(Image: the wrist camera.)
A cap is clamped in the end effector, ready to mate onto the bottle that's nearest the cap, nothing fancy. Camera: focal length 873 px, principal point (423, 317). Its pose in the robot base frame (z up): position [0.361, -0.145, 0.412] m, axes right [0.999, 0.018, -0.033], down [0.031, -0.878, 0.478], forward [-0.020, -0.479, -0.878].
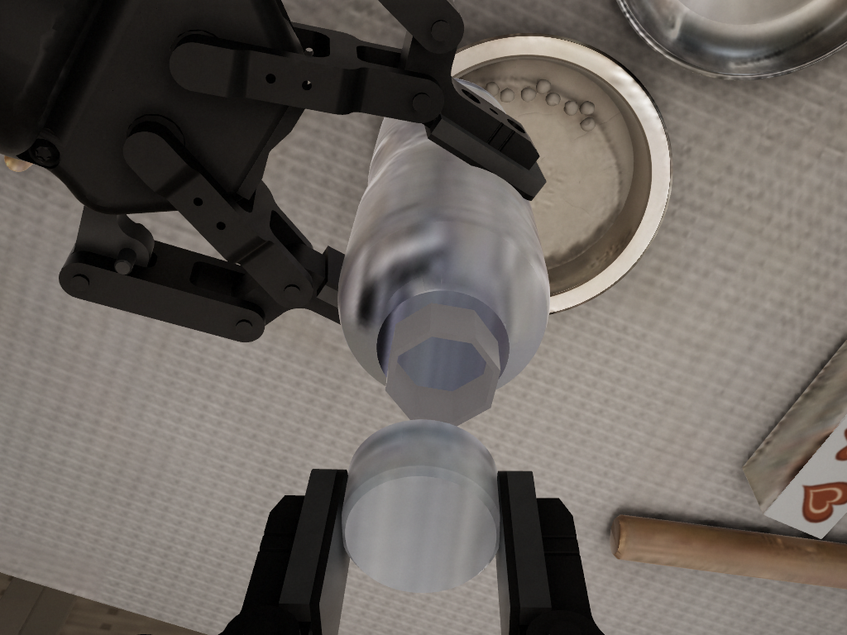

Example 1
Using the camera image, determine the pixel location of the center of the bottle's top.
(442, 380)
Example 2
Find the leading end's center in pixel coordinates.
(422, 481)
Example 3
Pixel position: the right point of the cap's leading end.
(498, 484)
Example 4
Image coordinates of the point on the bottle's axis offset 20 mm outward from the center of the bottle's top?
(440, 434)
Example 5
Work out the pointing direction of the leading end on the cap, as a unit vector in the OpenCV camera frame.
[0.03, -0.47, 0.88]
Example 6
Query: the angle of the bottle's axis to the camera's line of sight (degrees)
33 deg
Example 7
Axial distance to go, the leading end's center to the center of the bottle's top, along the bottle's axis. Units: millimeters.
20.8 mm
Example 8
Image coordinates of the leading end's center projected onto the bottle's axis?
(440, 436)
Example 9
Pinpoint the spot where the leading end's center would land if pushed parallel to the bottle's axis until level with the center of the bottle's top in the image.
(425, 423)
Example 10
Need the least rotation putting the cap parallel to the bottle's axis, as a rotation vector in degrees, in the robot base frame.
[1, 0, 0]
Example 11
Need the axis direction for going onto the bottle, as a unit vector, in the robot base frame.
[0.00, 0.00, -1.00]
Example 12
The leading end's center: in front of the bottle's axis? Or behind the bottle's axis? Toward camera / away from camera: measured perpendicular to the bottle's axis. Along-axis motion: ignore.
Behind
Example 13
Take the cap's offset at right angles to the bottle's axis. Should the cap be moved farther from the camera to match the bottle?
No
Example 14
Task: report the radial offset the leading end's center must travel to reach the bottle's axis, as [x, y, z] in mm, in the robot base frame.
[3.3, 11.7, 0.0]
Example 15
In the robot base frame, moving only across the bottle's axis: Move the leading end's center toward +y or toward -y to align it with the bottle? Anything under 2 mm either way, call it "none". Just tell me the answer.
+y
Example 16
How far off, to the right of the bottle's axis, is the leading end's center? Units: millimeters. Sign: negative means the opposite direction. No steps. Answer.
-3.2
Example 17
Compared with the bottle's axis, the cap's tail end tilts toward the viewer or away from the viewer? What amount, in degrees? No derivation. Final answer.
Toward, 1 deg
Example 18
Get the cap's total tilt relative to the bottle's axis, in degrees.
1 deg
